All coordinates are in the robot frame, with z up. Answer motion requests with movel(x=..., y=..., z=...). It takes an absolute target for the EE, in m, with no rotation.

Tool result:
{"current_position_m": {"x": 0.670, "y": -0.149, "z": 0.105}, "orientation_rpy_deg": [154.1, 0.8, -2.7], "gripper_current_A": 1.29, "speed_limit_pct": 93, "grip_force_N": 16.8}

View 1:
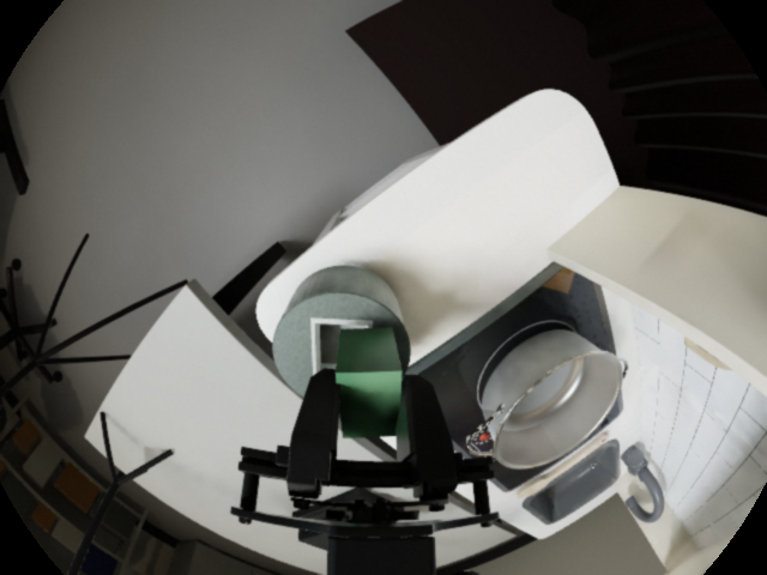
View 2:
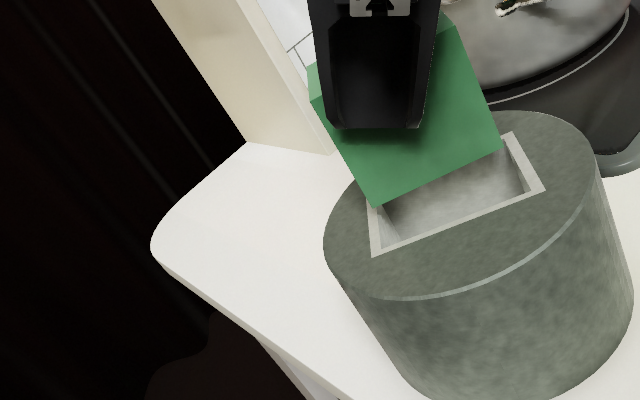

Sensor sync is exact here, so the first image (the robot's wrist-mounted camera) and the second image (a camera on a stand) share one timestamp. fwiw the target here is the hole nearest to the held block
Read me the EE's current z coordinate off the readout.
0.105 m

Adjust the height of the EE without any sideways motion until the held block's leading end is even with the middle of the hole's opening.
movel(x=0.670, y=-0.149, z=0.101)

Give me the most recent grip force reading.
16.8 N

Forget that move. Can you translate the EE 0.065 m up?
movel(x=0.670, y=-0.149, z=0.170)
